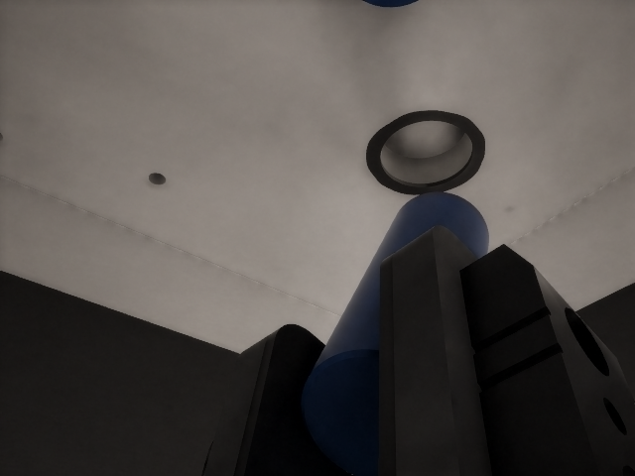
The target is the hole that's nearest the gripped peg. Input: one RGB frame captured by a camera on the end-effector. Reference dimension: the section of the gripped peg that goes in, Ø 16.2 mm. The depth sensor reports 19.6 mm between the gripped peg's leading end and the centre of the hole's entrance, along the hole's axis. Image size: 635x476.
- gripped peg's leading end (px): (439, 237)
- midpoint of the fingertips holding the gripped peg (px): (391, 382)
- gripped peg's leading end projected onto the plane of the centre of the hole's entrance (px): (429, 155)
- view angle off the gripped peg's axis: 23°
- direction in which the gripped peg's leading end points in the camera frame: [0.30, -0.37, 0.88]
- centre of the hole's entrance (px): (426, 155)
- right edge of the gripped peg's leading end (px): (489, 234)
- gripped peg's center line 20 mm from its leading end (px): (420, 289)
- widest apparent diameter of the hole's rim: 93 px
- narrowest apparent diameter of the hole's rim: 66 px
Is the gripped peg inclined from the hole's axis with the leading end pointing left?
no
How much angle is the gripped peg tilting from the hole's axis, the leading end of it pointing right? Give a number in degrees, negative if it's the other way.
10
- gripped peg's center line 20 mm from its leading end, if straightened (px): (452, 342)
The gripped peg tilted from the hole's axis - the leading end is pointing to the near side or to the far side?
far side
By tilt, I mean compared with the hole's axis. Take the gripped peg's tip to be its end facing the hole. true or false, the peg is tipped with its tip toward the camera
false
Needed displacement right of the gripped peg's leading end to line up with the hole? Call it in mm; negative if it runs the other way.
-1
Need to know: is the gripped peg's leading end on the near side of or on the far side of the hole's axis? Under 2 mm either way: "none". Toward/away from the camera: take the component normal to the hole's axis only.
none
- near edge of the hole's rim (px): (422, 121)
